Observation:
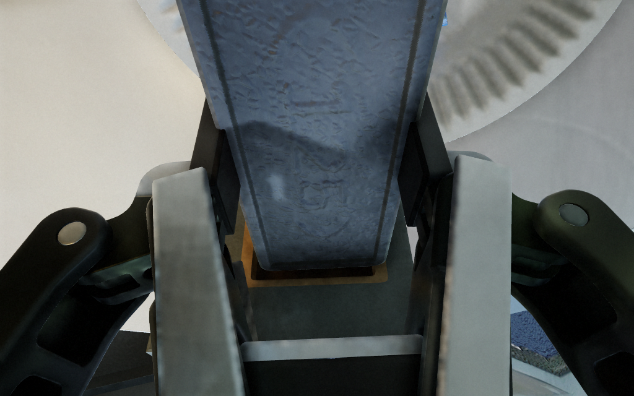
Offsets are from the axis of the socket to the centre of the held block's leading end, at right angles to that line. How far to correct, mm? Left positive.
4.1 mm

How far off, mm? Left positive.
-4.1 mm

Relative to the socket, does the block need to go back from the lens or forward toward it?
Forward toward the lens, 1.4 mm.

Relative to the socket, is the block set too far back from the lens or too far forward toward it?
Too far back from the lens, 1.4 mm.
